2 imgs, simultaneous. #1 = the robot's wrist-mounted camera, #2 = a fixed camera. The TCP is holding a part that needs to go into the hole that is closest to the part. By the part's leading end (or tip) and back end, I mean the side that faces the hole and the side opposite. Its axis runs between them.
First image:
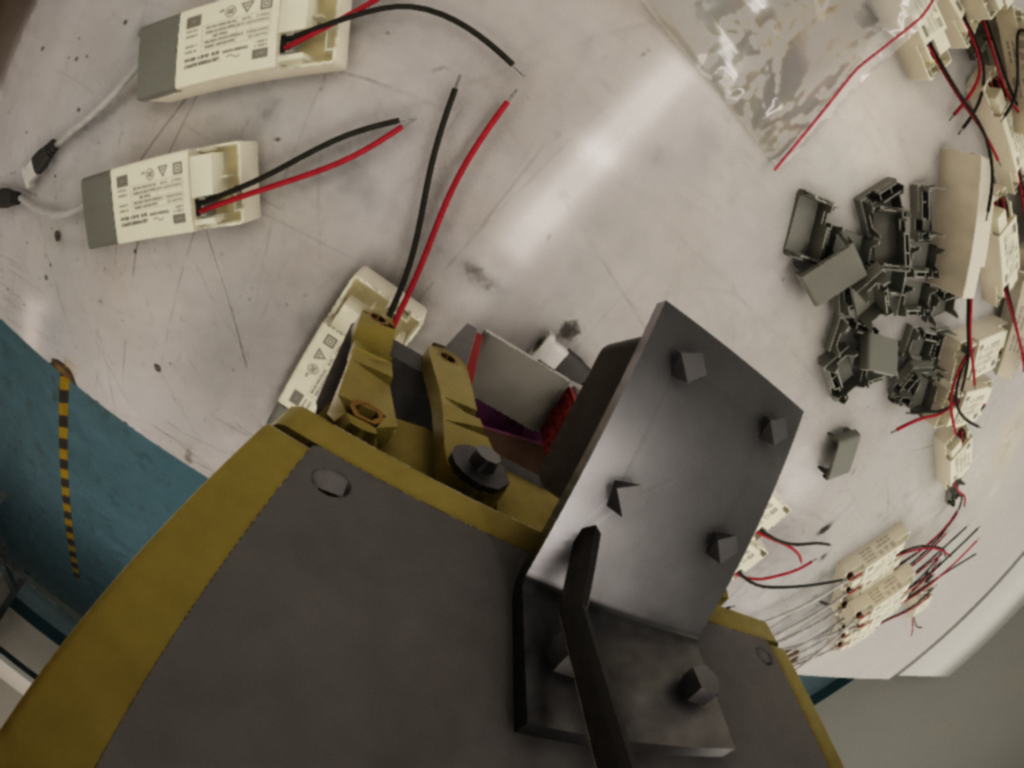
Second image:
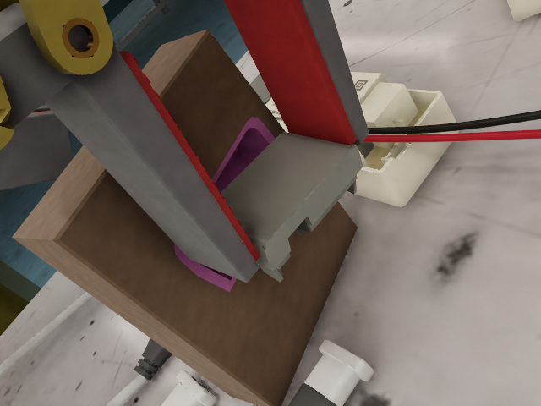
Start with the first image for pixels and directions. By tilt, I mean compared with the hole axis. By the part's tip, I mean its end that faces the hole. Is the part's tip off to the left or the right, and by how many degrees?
The left, 7.2°
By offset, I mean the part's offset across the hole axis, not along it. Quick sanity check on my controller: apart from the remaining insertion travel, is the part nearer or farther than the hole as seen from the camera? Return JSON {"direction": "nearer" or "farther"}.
{"direction": "nearer"}
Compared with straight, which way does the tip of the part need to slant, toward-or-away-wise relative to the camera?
Away from the camera
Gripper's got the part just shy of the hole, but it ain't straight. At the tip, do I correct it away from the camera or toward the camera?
Away
